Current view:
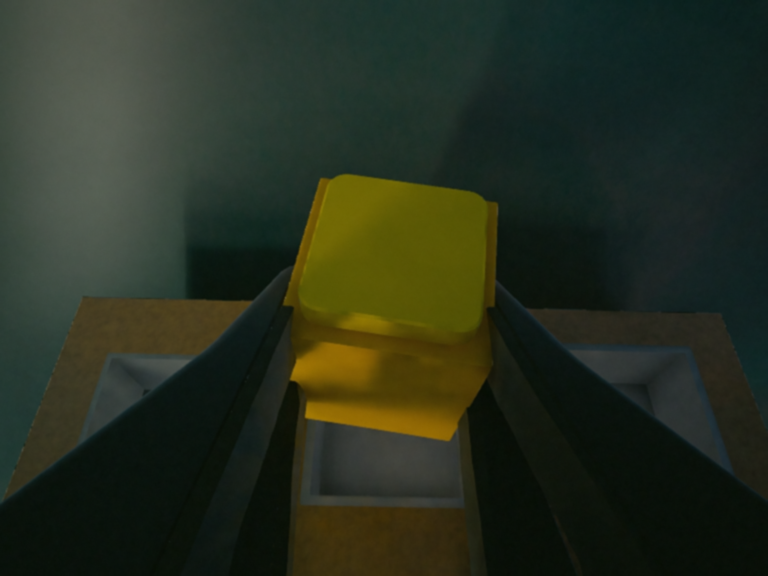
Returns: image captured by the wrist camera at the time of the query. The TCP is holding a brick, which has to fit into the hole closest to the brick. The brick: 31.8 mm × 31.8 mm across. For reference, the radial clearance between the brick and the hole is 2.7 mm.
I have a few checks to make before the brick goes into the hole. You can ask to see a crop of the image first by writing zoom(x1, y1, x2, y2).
zoom(190, 196, 570, 576)
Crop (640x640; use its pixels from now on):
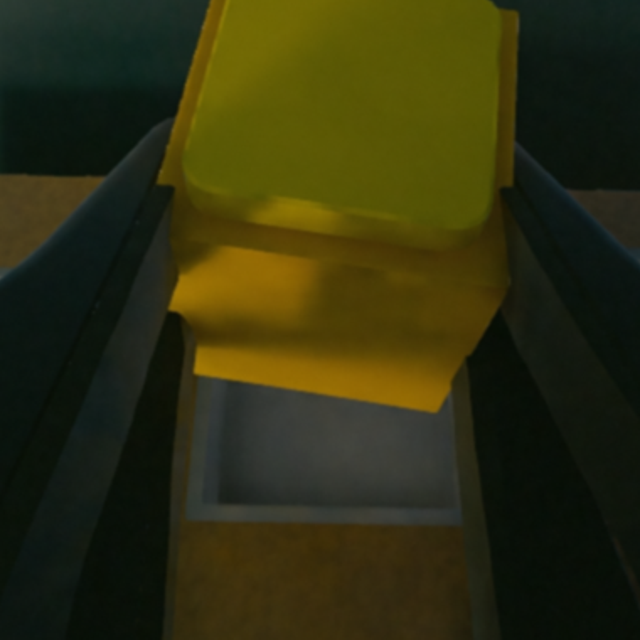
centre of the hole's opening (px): x=342, y=369
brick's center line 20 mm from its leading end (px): x=337, y=204
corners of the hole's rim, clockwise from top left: x=223, y=249, x=462, y=255, x=482, y=509, x=201, y=504
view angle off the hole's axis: 18 degrees
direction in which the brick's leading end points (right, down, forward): [-0.05, 0.53, 0.85]
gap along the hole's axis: 15.2 mm
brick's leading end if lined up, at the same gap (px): x=348, y=331
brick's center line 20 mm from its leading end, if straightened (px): x=334, y=203
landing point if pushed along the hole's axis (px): x=325, y=318

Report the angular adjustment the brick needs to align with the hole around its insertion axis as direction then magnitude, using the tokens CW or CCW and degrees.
CCW 8

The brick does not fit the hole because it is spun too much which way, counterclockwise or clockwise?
clockwise

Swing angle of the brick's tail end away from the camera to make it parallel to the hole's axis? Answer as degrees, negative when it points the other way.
0

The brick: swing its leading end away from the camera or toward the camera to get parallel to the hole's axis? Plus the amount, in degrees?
0 degrees

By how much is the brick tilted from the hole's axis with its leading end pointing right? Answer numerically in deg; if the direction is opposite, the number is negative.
-1

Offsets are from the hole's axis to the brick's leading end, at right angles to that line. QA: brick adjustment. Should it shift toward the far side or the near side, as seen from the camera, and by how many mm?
Near side, 7.4 mm

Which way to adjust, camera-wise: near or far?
Near.

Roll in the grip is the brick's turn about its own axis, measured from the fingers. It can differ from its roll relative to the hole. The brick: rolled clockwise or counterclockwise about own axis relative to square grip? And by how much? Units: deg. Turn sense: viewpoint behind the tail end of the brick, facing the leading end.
clockwise, 8 degrees
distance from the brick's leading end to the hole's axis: 8.1 mm
